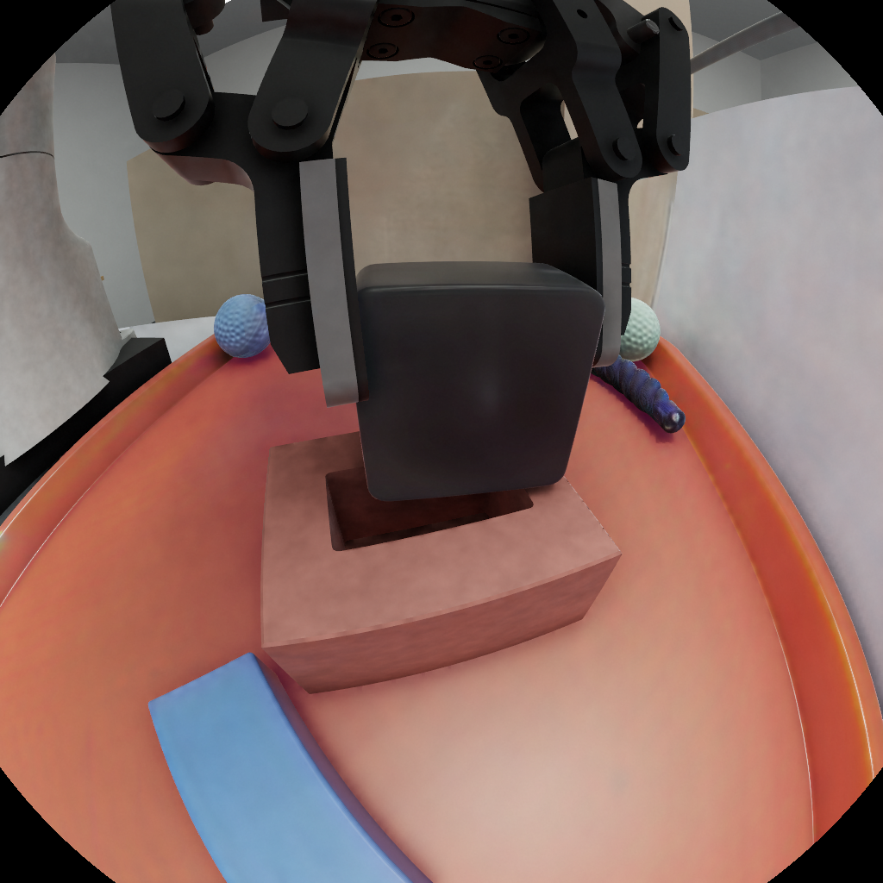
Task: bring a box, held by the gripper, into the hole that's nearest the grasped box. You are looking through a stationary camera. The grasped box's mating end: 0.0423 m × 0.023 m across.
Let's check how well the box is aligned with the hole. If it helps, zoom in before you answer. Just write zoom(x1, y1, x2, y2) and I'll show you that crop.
zoom(210, 190, 680, 660)
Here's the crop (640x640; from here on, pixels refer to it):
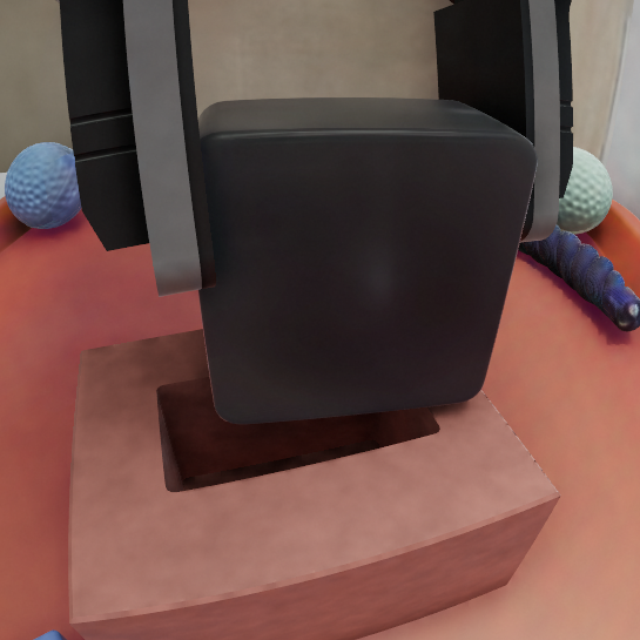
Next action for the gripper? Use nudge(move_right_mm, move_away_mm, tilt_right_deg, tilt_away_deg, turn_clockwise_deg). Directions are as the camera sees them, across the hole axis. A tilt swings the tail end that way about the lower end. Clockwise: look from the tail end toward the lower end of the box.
nudge(-8.3, -7.1, -1, 0, -8)
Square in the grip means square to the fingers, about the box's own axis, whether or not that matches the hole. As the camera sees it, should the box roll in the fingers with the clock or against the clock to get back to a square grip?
against the clock
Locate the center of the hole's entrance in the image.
[291, 410]
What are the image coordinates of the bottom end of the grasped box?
[342, 370]
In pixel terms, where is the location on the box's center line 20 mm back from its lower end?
[349, 266]
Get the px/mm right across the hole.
6.2
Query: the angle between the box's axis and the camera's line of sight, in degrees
49.4
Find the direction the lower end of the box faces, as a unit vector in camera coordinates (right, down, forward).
[-0.02, 0.79, 0.61]
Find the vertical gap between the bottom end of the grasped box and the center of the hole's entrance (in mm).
2.5
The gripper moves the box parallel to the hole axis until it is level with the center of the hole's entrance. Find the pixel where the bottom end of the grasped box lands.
[341, 381]
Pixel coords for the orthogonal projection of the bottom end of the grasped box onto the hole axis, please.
[291, 399]
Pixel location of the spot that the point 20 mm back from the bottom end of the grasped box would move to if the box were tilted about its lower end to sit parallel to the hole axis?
[347, 265]
